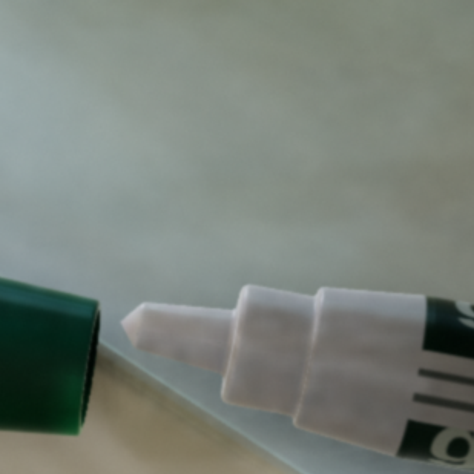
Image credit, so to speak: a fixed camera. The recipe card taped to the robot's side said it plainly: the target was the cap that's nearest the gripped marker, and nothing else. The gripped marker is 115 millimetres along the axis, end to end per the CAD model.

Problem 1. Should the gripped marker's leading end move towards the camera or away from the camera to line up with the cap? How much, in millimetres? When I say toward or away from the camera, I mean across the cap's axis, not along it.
Hard to tell from this view: probably between 7 mm away and 18 mm away. A closer look or another angle would help.
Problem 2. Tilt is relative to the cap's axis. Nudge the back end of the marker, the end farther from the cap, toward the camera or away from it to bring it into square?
Toward the camera
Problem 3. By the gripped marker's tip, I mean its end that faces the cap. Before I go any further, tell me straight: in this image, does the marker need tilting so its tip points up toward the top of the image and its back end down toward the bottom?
No
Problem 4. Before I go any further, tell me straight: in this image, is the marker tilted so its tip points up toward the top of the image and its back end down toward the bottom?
Yes
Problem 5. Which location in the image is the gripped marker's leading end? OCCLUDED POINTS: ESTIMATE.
[120, 321]
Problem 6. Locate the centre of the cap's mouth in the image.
[90, 368]
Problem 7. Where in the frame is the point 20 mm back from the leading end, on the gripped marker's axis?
[305, 356]
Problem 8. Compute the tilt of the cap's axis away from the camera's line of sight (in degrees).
86
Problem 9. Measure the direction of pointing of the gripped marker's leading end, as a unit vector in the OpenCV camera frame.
[-0.98, -0.19, 0.06]
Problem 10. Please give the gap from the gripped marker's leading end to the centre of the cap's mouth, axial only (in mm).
3
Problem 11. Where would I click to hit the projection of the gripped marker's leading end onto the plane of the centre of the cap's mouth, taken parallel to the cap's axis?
[93, 317]
